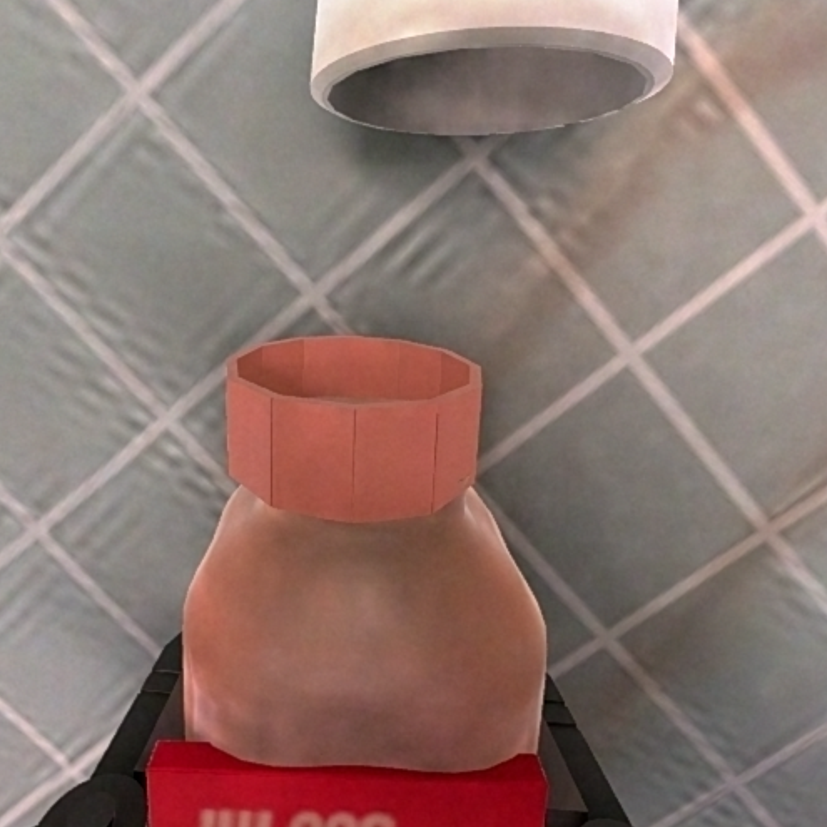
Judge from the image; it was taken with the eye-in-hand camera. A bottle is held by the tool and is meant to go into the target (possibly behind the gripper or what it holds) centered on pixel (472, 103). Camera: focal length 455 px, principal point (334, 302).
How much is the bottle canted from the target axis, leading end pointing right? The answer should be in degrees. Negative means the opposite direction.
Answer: 0
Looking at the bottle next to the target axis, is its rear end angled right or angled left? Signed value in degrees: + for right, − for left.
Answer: 0
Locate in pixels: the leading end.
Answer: (352, 361)
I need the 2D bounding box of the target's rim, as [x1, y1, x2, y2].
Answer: [330, 44, 646, 133]
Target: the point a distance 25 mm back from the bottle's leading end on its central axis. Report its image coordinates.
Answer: (347, 521)
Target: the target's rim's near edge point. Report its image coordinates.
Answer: (501, 44)
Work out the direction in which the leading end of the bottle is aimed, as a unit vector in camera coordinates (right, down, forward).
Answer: [0.03, -0.99, -0.15]
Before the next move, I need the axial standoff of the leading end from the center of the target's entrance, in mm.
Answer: 35.3
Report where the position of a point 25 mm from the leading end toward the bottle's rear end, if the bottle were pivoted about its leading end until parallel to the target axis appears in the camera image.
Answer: (346, 519)
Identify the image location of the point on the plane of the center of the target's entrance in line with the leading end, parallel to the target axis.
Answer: (363, 100)
